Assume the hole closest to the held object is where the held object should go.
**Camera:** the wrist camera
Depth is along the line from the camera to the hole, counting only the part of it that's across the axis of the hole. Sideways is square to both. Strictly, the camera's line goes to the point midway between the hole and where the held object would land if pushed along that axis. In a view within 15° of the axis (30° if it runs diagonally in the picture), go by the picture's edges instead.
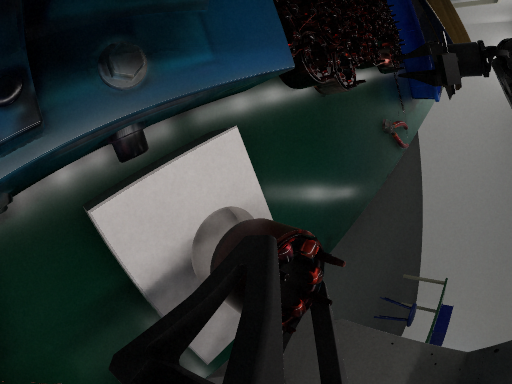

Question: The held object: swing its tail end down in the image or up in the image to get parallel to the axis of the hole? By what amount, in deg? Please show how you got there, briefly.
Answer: Leading end at [247, 261]
30 mm back along its center line: [290, 282]
If it were straight, that would be at [292, 277]
The difference has a component of 5.9 px down in the image
At about 2.21 px/mm, that's 5.9 / 2.21 = 2.7 mm
Its tail end leans asin(2.7 / 30) = 5° that way, so its leading end points up in the image
So: Up, 5°
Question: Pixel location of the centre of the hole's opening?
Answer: [229, 249]
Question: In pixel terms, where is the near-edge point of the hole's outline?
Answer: [194, 236]
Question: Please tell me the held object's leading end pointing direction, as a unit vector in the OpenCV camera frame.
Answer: [-0.65, -0.13, 0.75]
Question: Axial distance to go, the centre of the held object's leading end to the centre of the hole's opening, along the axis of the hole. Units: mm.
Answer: 17.3 mm
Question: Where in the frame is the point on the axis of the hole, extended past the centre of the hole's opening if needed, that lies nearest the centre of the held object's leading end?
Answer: [249, 256]
